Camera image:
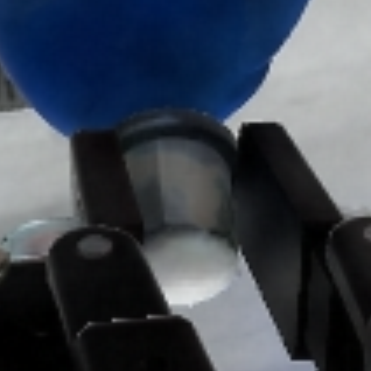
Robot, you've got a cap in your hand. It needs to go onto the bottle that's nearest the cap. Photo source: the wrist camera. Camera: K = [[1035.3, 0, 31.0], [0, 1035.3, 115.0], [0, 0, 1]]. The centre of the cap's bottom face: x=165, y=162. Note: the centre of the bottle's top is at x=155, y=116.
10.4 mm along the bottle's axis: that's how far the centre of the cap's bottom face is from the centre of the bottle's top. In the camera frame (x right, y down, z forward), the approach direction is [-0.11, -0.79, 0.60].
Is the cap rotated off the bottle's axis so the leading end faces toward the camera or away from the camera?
Away
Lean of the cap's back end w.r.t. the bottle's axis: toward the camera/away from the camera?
Toward
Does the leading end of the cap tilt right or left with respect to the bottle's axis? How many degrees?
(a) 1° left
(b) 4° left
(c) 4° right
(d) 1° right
c
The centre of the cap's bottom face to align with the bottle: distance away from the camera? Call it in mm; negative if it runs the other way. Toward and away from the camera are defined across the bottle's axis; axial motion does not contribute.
0.5
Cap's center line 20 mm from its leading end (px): x=176, y=250
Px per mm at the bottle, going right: 5.6
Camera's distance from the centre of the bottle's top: 18.7 cm
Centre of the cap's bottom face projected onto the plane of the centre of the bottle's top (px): x=154, y=114
